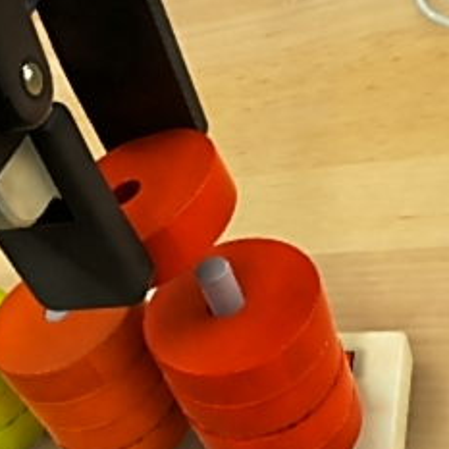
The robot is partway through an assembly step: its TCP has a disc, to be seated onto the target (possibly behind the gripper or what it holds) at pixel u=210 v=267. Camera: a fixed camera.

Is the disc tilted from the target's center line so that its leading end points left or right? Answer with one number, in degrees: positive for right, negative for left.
+6
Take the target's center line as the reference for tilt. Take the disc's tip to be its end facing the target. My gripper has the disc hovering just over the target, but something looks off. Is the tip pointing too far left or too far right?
Too far right.
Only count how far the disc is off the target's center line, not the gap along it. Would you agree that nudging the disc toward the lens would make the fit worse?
No
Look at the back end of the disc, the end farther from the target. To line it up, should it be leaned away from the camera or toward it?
Toward it
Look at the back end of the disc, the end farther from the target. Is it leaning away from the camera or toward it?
Away
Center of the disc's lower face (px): [149, 230]
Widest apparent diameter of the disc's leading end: 193 px
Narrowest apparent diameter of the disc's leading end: 99 px
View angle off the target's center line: 50 degrees
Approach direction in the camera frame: [0.38, 0.70, 0.60]
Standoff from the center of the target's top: 9 mm
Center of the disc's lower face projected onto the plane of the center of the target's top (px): [166, 264]
